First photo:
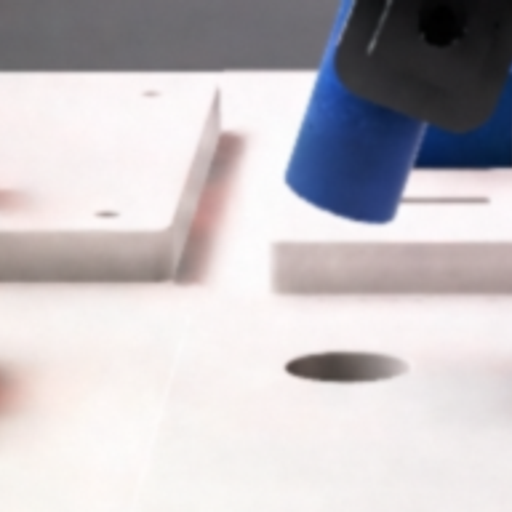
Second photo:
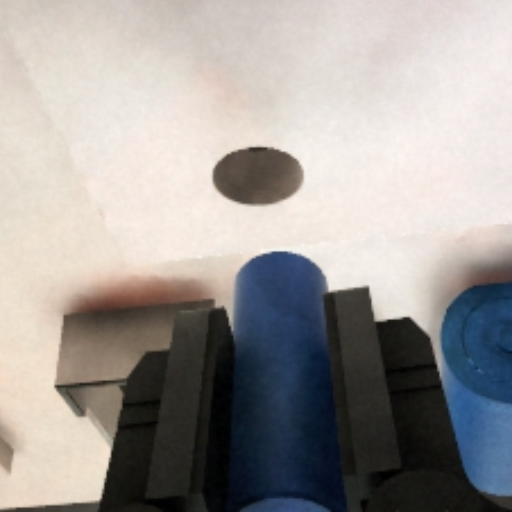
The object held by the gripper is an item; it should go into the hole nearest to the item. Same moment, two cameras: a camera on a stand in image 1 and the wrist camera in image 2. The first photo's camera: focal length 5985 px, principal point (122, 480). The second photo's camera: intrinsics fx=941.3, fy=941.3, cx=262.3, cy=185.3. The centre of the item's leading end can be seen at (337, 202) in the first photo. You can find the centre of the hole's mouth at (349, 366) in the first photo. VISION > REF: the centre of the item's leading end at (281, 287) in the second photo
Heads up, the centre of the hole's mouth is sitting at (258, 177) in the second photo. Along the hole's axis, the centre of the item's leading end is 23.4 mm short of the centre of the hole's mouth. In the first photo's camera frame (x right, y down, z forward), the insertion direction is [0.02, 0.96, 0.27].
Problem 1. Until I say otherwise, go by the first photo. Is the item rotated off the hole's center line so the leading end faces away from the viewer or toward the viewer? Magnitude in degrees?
away, 3°
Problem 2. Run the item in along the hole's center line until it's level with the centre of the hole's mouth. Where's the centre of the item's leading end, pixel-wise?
(339, 372)
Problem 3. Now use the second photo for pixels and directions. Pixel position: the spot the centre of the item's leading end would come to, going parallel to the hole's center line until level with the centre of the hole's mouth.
(277, 179)
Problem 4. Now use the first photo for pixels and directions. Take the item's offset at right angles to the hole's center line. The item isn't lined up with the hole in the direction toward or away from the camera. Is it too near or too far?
Too near
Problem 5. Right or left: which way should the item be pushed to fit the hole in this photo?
It should be pushed to the right.
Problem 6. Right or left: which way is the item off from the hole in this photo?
It's off to the left.
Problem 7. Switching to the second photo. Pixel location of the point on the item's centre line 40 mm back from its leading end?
(284, 476)
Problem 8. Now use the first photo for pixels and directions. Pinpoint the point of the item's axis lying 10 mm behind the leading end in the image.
(361, 133)
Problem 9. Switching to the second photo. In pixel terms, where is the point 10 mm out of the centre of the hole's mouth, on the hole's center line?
(259, 221)
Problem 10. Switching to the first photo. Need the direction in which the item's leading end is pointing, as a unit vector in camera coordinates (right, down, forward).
[-0.30, 0.90, 0.31]
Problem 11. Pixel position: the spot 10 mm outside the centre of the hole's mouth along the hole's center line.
(348, 294)
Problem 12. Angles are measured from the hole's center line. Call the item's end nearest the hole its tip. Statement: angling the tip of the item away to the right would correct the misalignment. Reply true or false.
true
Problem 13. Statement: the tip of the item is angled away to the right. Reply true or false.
false
